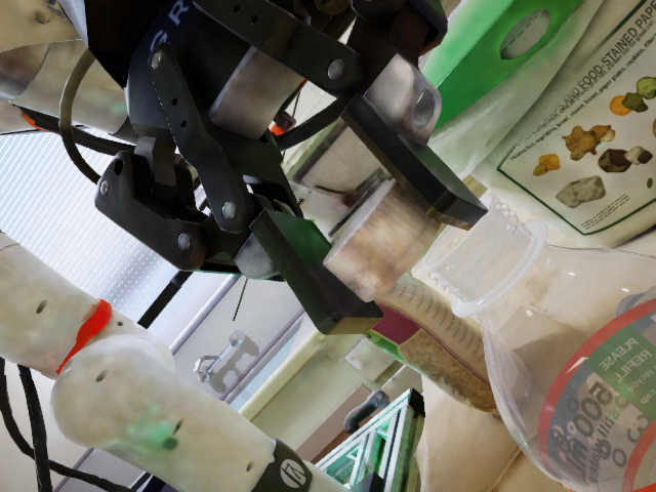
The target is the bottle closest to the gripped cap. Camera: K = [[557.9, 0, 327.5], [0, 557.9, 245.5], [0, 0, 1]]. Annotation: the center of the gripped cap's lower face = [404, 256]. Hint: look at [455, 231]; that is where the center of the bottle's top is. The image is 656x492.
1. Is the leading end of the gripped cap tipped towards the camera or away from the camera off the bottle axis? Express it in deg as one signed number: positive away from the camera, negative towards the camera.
0
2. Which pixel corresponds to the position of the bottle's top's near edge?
[467, 238]
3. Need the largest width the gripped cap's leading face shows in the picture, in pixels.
122
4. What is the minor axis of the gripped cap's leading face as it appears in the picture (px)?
23
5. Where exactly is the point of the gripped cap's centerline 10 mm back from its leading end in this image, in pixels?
[374, 230]
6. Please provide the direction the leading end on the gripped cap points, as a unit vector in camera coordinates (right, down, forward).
[0.76, 0.64, 0.07]
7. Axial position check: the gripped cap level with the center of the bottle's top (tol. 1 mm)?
no
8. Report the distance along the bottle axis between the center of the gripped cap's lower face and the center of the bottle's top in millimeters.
6 mm
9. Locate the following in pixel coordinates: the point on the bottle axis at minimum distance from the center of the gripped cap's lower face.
[437, 215]
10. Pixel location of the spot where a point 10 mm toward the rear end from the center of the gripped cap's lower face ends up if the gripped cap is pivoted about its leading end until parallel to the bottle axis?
[374, 230]
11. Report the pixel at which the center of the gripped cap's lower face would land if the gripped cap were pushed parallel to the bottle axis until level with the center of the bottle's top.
[422, 272]
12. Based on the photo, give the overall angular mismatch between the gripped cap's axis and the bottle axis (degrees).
0
